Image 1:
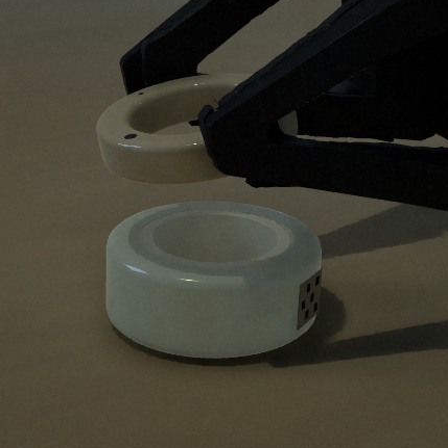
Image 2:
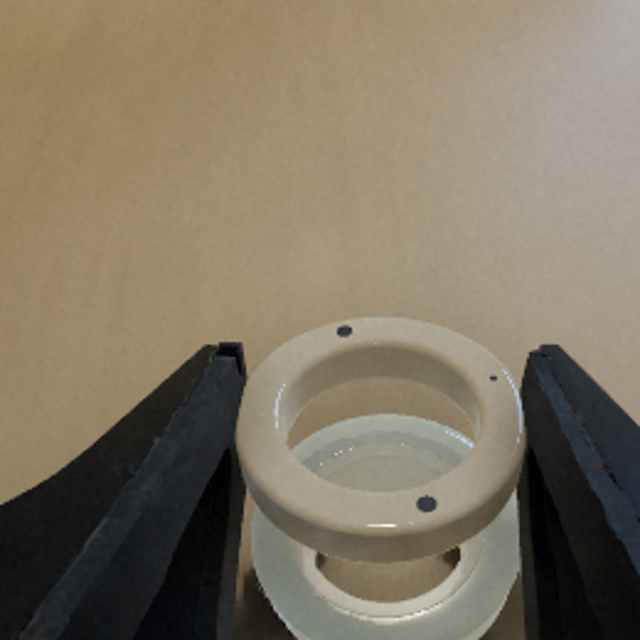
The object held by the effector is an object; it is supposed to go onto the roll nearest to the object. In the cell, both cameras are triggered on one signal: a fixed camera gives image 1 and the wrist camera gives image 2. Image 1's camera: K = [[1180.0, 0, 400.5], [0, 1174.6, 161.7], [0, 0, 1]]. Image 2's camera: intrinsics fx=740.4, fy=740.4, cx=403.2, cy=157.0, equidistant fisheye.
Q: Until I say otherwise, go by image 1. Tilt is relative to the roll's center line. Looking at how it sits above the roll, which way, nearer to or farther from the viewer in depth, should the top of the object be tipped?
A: Away from the viewer
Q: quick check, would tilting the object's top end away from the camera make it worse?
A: no
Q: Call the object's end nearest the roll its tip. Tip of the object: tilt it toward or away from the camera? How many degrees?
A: Toward, 4°
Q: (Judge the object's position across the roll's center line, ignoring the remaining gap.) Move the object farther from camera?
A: Yes
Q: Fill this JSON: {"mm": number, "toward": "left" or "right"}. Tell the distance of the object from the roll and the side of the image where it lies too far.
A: {"mm": 3.4, "toward": "left"}
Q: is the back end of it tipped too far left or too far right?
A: left
